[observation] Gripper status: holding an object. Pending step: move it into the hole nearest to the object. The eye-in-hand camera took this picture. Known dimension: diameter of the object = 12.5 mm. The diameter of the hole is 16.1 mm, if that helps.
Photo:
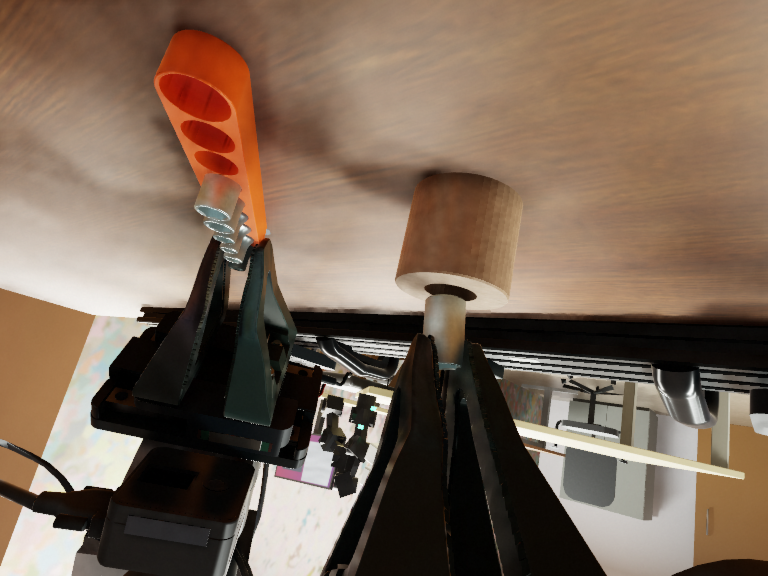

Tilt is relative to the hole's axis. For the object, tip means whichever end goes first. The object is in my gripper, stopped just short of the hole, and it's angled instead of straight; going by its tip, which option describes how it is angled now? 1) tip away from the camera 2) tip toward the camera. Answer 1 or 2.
1

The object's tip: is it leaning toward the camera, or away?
away

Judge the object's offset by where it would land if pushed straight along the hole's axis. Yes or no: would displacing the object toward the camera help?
Yes

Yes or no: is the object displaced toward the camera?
No

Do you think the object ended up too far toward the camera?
No

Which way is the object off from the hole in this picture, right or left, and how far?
Left, 1 mm

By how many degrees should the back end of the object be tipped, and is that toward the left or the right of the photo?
7°, toward the left.

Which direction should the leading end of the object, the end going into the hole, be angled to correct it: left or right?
right

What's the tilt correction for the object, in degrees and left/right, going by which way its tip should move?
7° right
